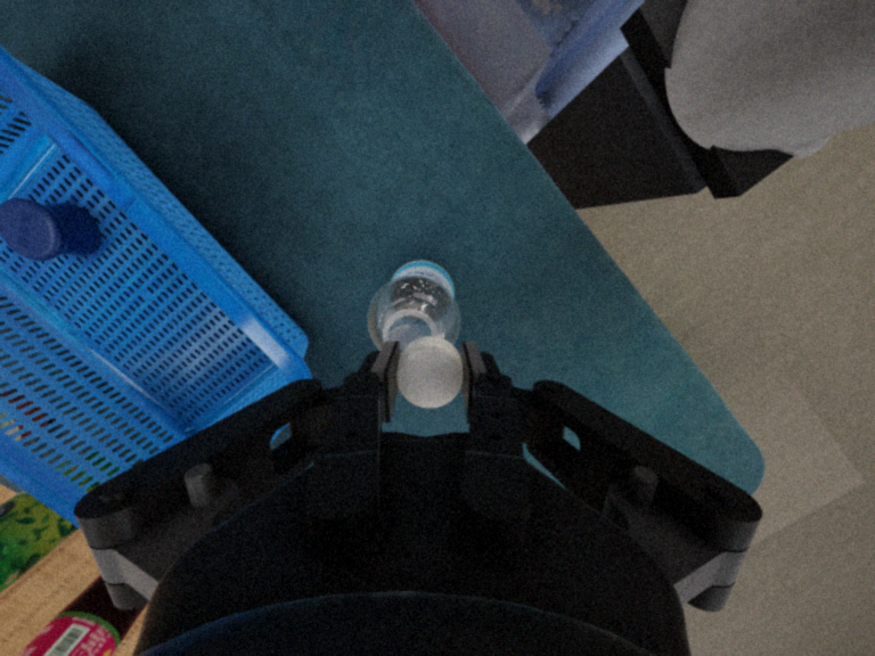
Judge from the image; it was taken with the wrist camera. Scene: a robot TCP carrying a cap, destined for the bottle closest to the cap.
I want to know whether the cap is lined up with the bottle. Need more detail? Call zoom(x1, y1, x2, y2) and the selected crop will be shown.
zoom(340, 270, 520, 450)
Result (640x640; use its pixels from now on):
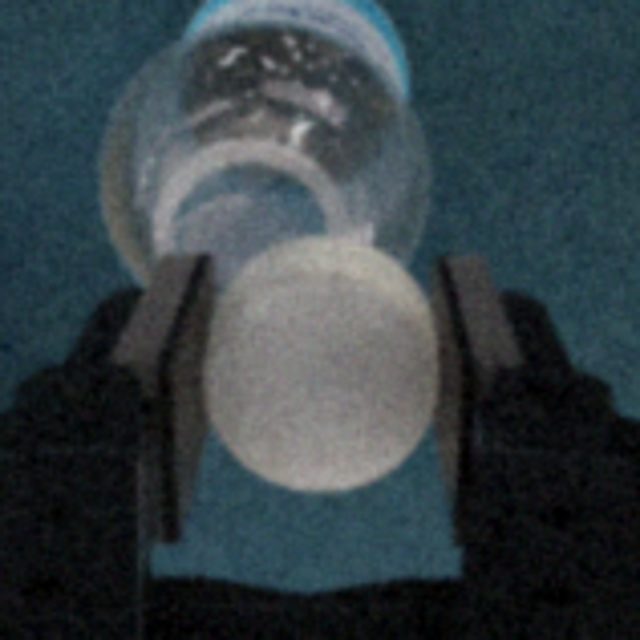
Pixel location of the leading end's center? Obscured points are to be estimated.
[323, 343]
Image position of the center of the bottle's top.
[241, 275]
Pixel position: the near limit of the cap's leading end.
[341, 236]
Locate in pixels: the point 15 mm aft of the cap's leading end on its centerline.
[320, 380]
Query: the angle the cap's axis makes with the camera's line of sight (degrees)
18 degrees
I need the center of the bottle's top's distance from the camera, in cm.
16.3 cm
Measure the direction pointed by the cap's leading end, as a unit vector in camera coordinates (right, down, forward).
[0.00, -0.18, 0.98]
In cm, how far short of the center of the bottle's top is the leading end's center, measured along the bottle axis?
0.99 cm
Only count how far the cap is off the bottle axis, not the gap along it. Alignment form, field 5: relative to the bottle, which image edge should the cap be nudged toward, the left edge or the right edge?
Left edge
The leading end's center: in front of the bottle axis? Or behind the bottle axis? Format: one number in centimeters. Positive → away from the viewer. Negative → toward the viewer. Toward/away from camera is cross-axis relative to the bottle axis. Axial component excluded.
0.43
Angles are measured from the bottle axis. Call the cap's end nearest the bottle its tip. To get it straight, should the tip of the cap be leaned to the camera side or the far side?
Lean it 7° to the camera side.
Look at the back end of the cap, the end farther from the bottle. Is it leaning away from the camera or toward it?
Toward it
